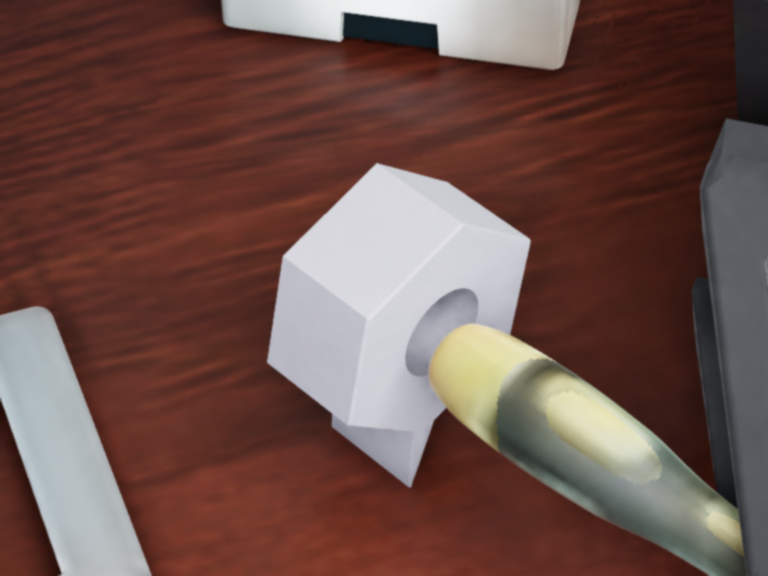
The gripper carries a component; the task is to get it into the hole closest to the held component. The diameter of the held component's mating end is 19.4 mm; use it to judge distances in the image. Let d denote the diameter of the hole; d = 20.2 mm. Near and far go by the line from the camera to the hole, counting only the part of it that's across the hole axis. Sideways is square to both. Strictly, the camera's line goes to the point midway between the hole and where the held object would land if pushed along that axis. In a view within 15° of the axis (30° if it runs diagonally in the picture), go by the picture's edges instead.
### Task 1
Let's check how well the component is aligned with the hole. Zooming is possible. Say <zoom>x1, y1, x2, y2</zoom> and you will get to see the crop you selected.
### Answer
<zoom>300, 146, 730, 576</zoom>
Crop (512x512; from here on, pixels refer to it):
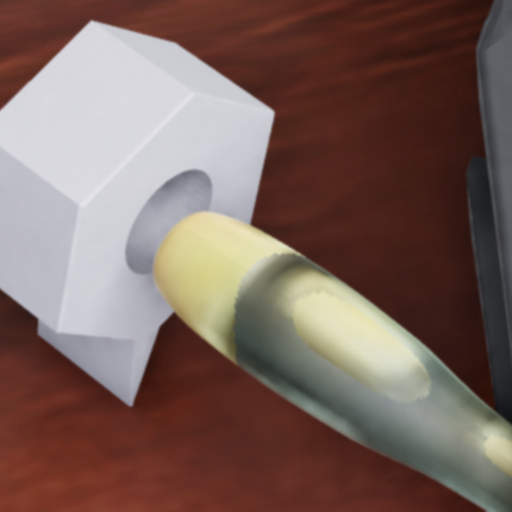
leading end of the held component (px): (171,241)
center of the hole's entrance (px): (169,222)
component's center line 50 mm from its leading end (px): (414,410)
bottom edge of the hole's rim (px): (132,271)
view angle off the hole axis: 60.9°
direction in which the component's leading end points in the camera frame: [-0.75, -0.52, 0.42]
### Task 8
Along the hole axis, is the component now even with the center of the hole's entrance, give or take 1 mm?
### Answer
no
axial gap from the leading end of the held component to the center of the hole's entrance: 4 mm
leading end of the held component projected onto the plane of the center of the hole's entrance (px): (152,227)
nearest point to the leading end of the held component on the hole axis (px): (188,236)
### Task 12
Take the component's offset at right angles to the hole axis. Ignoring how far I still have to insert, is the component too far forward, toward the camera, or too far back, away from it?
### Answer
It's too far forward.
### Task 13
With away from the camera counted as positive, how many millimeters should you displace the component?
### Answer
3 mm
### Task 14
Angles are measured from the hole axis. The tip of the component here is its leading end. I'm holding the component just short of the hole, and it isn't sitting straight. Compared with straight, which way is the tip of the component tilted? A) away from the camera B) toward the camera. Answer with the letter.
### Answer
B
